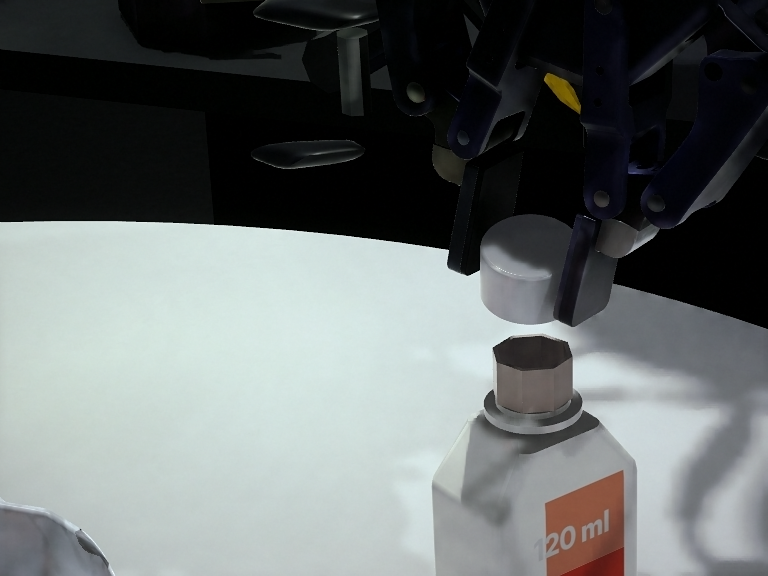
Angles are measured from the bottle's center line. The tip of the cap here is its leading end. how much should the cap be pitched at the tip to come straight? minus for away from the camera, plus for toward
+15°
